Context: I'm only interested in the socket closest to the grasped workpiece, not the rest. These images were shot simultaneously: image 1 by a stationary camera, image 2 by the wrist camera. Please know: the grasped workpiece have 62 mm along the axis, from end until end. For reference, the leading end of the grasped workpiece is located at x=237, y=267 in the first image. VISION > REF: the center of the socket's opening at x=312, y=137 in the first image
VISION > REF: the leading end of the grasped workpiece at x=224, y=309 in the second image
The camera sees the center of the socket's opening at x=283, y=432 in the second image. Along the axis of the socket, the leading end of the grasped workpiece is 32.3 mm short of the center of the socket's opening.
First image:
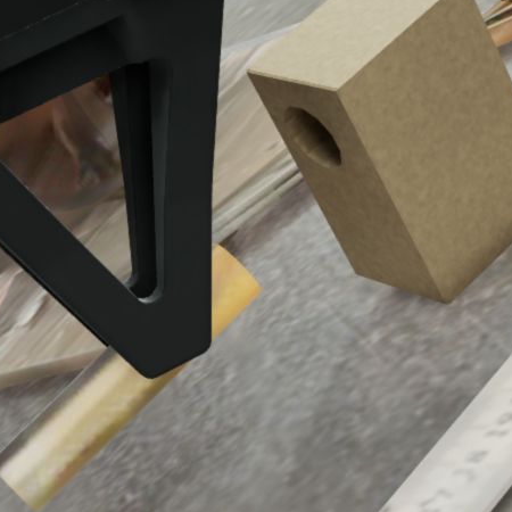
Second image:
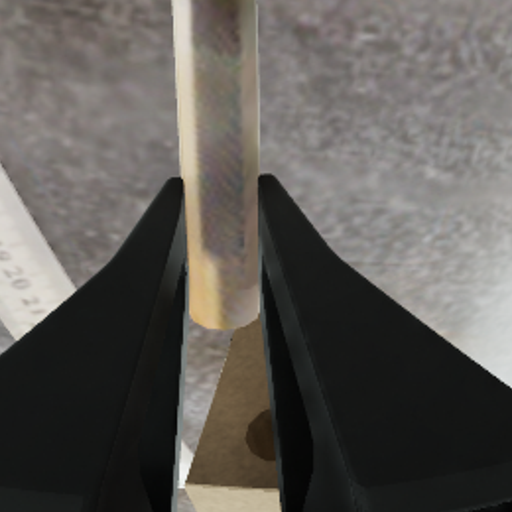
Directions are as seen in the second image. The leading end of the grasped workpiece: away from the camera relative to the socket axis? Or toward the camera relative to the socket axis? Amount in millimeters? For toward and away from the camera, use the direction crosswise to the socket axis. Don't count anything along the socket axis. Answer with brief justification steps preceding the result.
The second image: leading end at x=224, y=309, socket at x=283, y=432
The first image: leading end at x=237, y=267, socket at x=312, y=137
Let g be the gap along the axis, d the offset away from the second image's camera, and s the offset to the right in the second image
s ≈ -4.5 mm
In the second image it looks 26.6 mm out along the axis: 0.61 g + 0.79 d + 0.02 s = 26.6
In the first image it looks 28.2 mm out along the axis: 0.91 g + 0.06 d + 0.4 s = 28.2
Solving: g = 32.4 mm, d = 8.8 mm
Answer: 8.8 mm away

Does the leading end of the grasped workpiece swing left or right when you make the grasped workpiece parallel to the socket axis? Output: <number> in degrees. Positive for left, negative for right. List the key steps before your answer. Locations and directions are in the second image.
Leading end at x=224, y=309
50 mm back along its center line: x=215, y=60
If it were straight, that would be at x=157, y=77
The difference has a component of 60.3 px right
At about 6.08 px/mm, that's 60.3 / 6.08 = 9.9 mm
Its back end leans asin(9.9 / 50) = 11° that way, so its leading end points left
Answer: -11

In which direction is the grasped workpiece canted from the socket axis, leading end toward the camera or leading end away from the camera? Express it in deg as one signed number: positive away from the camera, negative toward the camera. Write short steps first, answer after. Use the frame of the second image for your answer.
If it were straight, the grasped workpiece would be seen about 50° from end-on
It's seen about 55° from end-on
Its back end leans 55 - 50 = 5° away from the camera, so its leading end points toward the camera
Answer: -5
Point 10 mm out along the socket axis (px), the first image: x=278, y=167
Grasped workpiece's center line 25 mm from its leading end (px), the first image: x=148, y=354
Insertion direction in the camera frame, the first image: [0.70, -0.63, 0.34]
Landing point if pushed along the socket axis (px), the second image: x=255, y=409
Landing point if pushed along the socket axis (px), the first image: x=347, y=167
